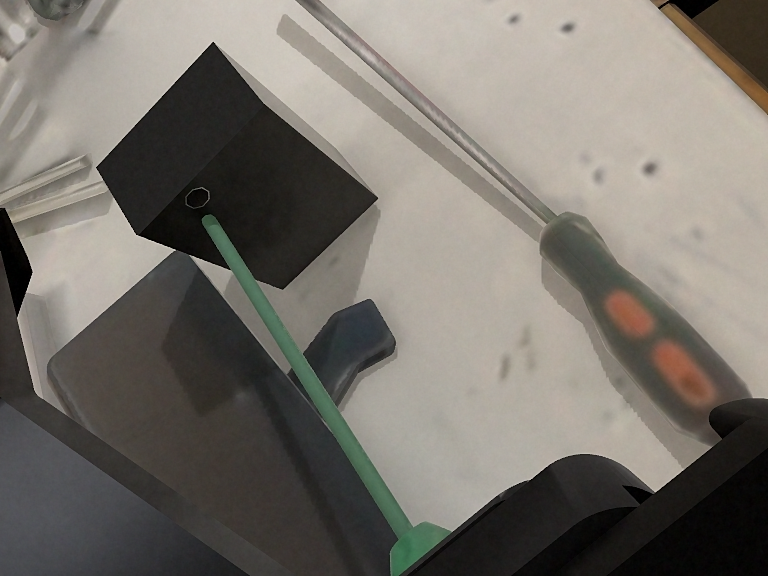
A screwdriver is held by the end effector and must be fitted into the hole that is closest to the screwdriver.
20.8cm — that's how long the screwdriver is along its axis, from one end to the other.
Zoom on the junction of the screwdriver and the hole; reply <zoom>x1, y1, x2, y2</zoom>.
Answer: <zoom>150, 170, 250, 270</zoom>
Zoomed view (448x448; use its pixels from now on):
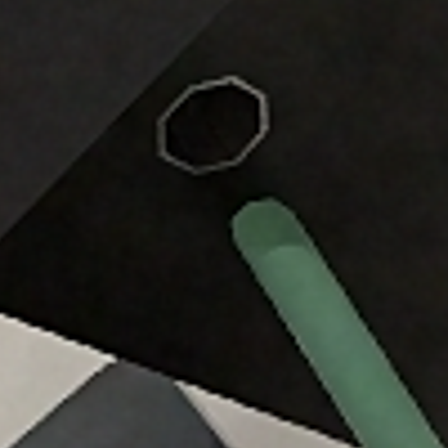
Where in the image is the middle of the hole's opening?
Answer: (214, 125)
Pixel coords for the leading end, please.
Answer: (263, 224)
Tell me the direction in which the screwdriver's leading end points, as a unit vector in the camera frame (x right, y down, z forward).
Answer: [-0.52, -0.64, 0.57]
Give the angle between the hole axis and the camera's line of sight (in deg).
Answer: 50
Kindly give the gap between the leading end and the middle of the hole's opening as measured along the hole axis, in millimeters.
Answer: 2.1
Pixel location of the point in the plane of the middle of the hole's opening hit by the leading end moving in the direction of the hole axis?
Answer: (250, 205)
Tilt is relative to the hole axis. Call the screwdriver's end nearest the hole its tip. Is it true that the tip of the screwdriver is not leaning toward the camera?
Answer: Yes
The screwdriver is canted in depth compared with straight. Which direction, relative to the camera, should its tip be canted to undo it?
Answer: Toward the camera
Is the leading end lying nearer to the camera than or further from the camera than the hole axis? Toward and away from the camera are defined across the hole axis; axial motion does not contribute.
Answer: further
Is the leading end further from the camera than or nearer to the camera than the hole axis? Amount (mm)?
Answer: 9.8 mm further
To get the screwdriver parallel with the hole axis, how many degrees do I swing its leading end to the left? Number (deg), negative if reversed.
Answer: 1
